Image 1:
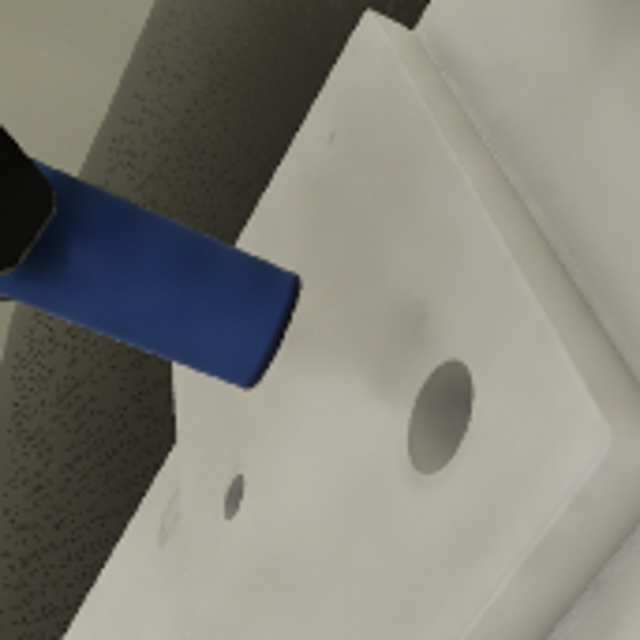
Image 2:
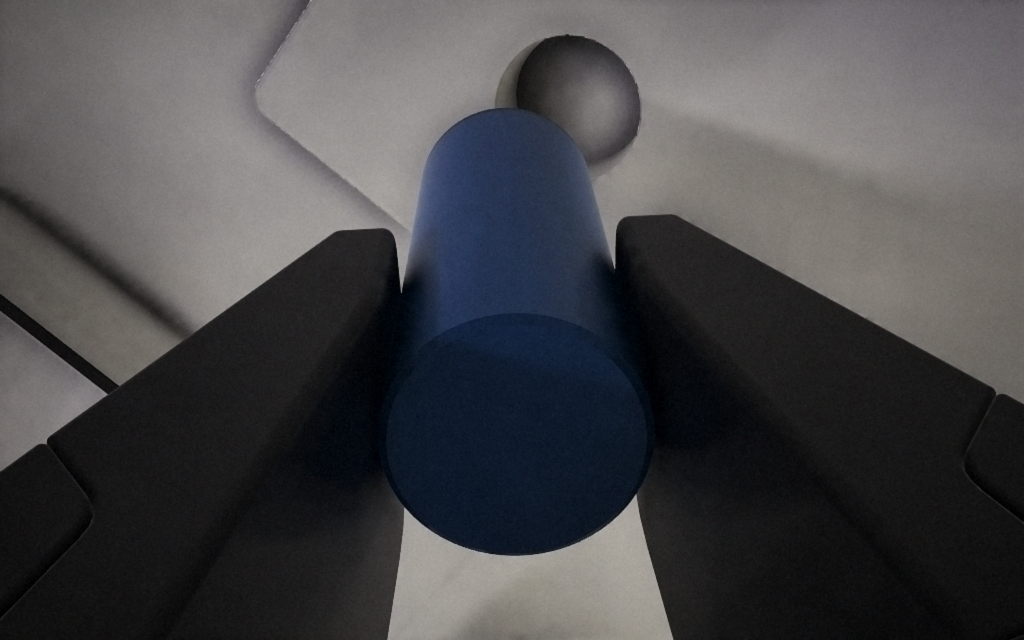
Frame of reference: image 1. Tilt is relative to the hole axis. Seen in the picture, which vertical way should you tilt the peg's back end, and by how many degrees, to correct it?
Down, 5°

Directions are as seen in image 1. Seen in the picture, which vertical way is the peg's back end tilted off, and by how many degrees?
Up, 5°

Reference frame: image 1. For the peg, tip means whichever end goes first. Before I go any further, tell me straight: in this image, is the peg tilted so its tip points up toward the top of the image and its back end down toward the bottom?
No

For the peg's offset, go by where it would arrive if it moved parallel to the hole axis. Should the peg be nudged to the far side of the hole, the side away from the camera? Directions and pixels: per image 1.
Yes

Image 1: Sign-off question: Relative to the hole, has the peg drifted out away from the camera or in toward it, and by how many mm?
In toward the camera, 2 mm

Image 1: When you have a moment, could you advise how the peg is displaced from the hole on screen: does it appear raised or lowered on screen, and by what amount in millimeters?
Raised, 4 mm

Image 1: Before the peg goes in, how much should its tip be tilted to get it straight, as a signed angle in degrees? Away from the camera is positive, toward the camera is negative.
+12°
